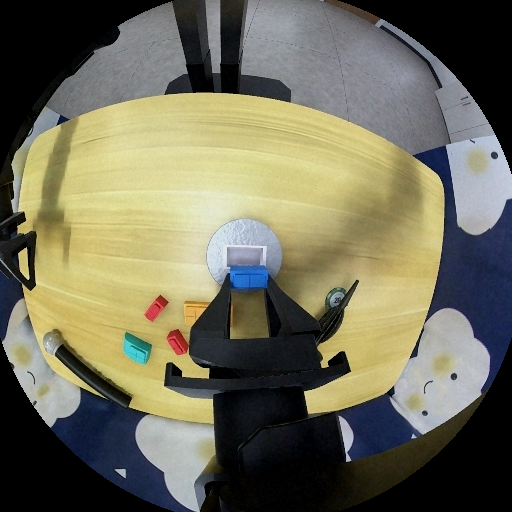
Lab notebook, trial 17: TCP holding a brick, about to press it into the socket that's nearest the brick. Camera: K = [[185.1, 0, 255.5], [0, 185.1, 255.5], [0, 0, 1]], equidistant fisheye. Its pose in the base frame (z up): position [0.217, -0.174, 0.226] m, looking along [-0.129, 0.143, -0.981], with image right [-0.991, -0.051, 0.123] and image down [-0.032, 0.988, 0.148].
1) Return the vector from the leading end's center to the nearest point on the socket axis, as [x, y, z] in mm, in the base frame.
[1.6, -11.7, 0.0]
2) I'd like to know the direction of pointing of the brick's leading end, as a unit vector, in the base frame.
[0.00, -0.02, -1.00]
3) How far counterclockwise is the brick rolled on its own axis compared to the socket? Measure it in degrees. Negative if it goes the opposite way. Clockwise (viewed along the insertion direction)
2
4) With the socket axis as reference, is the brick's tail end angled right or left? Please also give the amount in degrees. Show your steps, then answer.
Leading end at [247, 273]
20 mm back along its center line: [249, 279]
If it were straight, that would be at [249, 279]
The difference has a component of 0.1 px left
At about 1.22 px/mm, that's 0.1 / 1.22 = 0.1 mm
Its tail end leans asin(0.1 / 20) = 0° that way
Answer: 0 degrees
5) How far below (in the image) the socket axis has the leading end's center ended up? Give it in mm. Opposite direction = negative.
11.8
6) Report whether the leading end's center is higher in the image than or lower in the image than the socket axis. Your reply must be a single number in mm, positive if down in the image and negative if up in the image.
11.8
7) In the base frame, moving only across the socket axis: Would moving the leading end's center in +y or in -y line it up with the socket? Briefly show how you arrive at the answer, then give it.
Move right ≈ -1.0 mm, along [-1.00, -0.05, 0.00]
Move down in the image ≈ -11.8 mm, along [-0.05, 1.00, 0.00]
y: -1.0 × -0.05 + -11.8 × 1.0 = -11.8 mm
Answer: -y
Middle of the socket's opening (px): [244, 257]
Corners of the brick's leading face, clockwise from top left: [230, 265], [264, 265], [264, 281], [230, 281]
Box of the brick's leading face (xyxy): [230, 265, 264, 281]
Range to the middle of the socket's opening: 18.9 cm
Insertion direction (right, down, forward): [-0.12, -0.15, 0.98]
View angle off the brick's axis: 16 degrees
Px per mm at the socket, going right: 1.0
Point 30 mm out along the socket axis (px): [247, 262]
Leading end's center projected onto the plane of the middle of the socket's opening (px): [245, 268]
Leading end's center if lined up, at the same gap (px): [246, 261]
